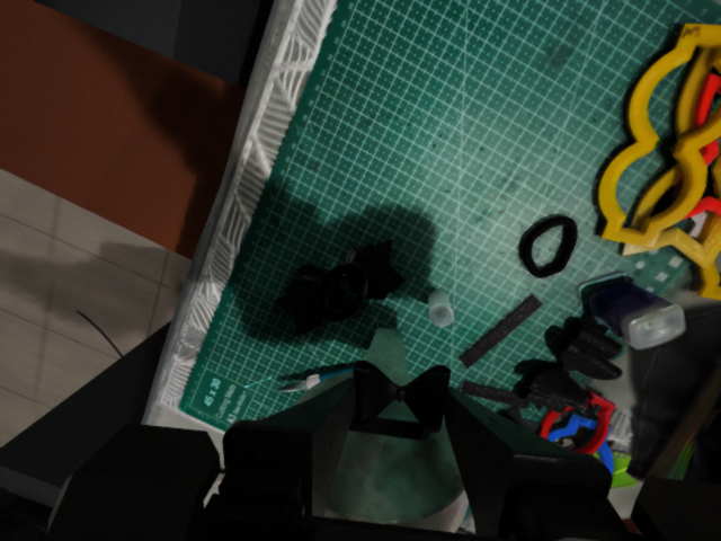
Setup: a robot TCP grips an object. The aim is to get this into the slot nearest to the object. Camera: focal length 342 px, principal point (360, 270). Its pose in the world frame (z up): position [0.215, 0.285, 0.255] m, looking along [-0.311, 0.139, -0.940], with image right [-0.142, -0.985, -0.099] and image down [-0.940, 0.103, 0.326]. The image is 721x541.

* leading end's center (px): (397, 423)
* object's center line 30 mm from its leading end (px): (401, 373)
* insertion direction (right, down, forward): [-0.03, 0.94, 0.33]
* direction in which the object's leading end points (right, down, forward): [-0.04, 0.96, 0.27]
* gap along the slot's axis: 3.1 mm
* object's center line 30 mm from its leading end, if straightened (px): (401, 375)
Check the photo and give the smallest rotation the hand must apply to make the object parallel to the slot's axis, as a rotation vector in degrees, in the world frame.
[-1, -4, 0]
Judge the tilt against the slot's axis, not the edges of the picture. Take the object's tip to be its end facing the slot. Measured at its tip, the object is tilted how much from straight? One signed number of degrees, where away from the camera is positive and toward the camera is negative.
-4°
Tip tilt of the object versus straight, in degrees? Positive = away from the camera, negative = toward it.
-4°
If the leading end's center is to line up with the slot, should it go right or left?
left
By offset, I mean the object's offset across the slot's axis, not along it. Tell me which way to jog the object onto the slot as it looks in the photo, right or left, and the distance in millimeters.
Left, 9.7 millimeters
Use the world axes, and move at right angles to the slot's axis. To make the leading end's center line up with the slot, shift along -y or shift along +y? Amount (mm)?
+y, 9.5 mm
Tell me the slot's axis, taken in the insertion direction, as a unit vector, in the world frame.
[-0.98, 0.17, 0.00]
